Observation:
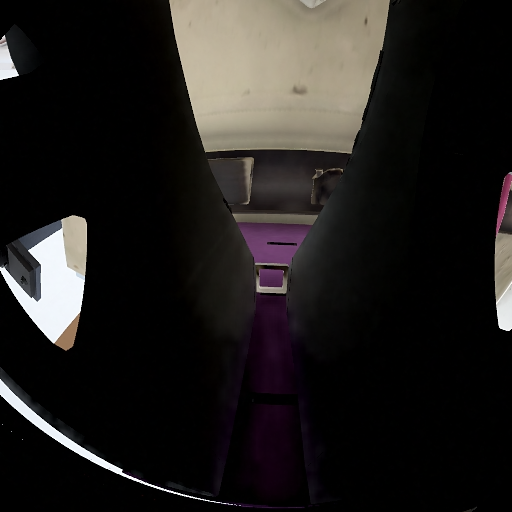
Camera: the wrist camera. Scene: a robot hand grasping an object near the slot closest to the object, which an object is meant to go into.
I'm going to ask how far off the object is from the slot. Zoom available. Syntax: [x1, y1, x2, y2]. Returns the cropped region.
[230, 230, 350, 350]
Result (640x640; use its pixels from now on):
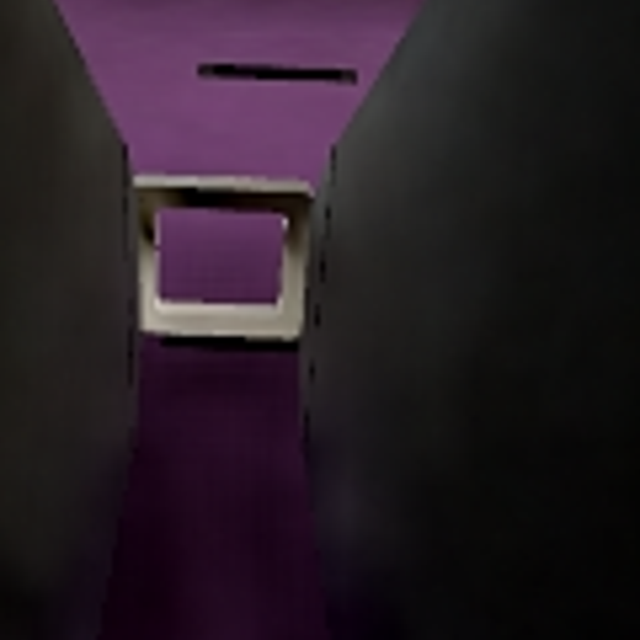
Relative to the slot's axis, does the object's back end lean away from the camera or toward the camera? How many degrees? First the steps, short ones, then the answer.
If it were straight, the object would be seen about 52° from end-on
It's seen about 54° from end-on
Its back end leans 54 - 52 = 2° away from the camera, so its leading end points toward the camera
Final answer: 2° away
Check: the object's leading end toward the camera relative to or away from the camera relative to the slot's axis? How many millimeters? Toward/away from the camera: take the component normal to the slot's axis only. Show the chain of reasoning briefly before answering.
Leading end at [216, 329], slot at [277, 338]
Gap along the axis ≈ 3.1 mm
Pushed straight in, it lands at [215, 360]
Its miss has a component of 24.6 px toward the camera
Scale that way ≈ 7.62 px/mm
Offset = 24.6 / 7.62 = 3.2 mm
Final answer: 3.2 mm toward
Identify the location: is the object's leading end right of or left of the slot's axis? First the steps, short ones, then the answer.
Leading end at [216, 329], slot at [277, 338]
Gap along the axis ≈ 3.1 mm
Pushed straight in, it lands at [215, 360]
Its miss has a component of 60.1 px left
Scale that way ≈ 12.24 px/mm
Offset = 60.1 / 12.24 = 4.9 mm
Final answer: Left
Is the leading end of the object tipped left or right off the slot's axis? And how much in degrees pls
0°
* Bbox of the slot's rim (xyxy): [184, 323, 368, 353]
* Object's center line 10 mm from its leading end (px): [221, 221]
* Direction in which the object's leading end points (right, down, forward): [0.00, 0.89, 0.46]
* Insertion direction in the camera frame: [0.01, 0.88, 0.48]
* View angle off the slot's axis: 52°
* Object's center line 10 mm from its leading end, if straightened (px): [220, 223]
